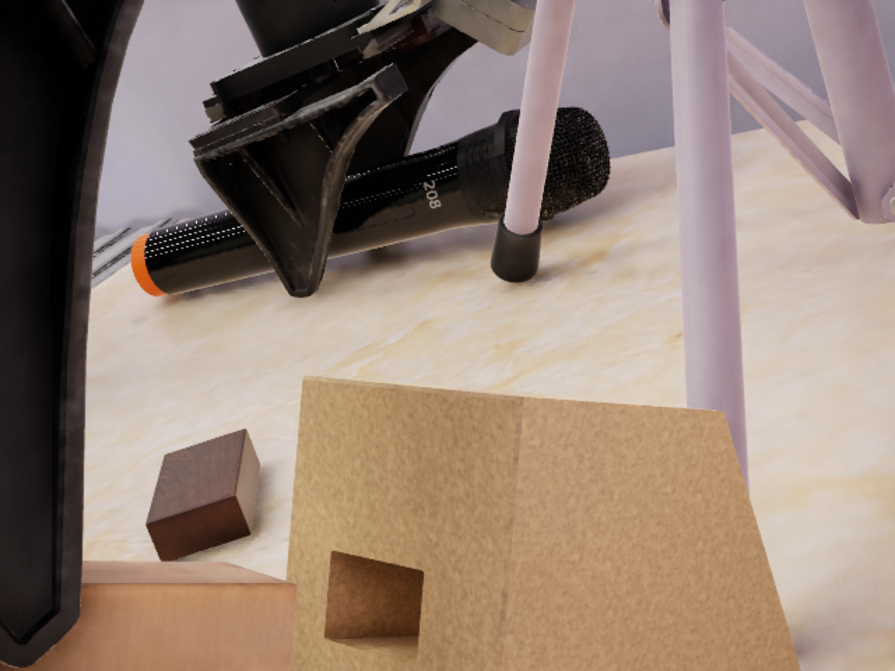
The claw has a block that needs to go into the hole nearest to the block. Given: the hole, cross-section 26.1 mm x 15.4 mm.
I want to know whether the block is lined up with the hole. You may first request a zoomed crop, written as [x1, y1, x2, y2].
[0, 131, 540, 671]
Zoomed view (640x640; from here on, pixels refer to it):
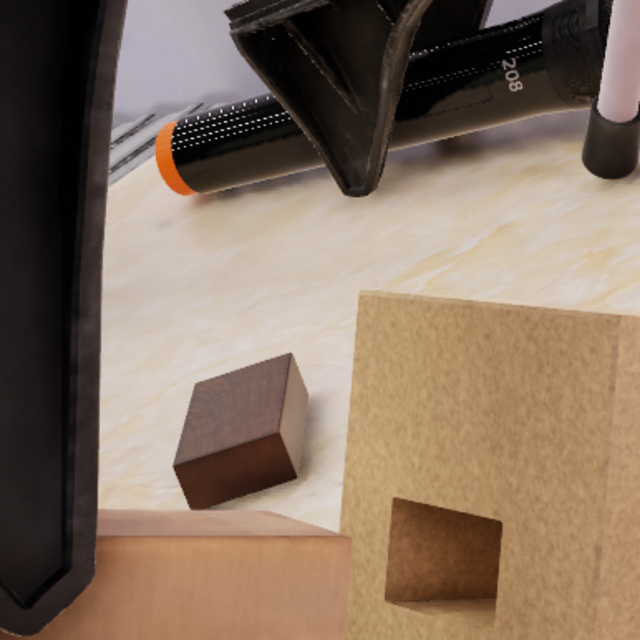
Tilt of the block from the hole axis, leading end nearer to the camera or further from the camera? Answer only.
Nearer
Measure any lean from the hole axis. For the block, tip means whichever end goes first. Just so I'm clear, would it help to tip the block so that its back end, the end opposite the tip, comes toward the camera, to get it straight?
Yes
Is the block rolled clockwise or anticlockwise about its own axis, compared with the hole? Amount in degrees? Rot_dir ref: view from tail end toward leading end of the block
0.2° clockwise
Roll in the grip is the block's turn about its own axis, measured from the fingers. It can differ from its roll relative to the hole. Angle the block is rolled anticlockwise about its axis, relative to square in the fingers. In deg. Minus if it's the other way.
-5.6
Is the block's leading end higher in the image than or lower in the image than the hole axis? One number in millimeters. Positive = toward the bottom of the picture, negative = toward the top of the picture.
2
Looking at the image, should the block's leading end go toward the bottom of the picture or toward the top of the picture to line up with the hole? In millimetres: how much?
2 mm up
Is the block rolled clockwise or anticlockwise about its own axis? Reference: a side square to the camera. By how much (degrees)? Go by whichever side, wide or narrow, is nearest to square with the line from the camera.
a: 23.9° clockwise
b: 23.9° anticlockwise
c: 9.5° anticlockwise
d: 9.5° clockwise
d
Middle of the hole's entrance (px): (441, 562)
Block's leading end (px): (306, 577)
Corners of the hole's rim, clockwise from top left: (392, 496), (503, 521), (493, 633), (383, 601)
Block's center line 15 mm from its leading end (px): (203, 578)
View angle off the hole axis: 53.2°
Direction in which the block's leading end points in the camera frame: [0.84, 0.07, 0.53]
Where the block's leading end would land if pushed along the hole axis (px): (440, 573)
